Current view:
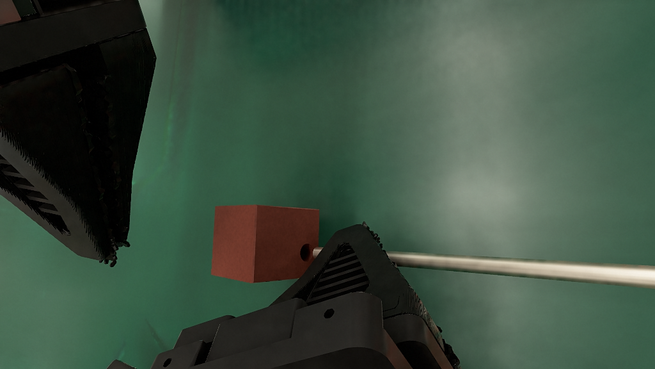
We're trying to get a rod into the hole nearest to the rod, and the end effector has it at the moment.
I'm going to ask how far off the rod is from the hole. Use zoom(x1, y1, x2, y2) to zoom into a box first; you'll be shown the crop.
zoom(260, 200, 360, 300)
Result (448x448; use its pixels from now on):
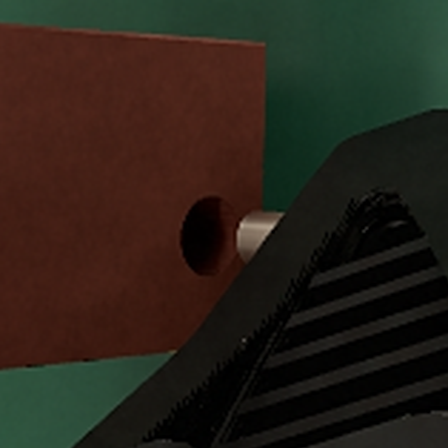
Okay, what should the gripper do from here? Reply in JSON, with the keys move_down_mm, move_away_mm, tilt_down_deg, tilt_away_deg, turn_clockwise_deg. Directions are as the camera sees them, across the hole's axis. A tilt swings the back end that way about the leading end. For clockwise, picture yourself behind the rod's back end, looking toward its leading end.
{"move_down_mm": 0.2, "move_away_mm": -1.7, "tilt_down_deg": 1, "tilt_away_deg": -1, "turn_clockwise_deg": 0}
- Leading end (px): [251, 238]
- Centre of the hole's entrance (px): [210, 236]
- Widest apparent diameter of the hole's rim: 82 px
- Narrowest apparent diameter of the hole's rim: 58 px
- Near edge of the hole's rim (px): [180, 233]
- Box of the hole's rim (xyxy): [180, 195, 239, 276]
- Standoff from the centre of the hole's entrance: 4.8 mm
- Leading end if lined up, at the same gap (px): [240, 239]
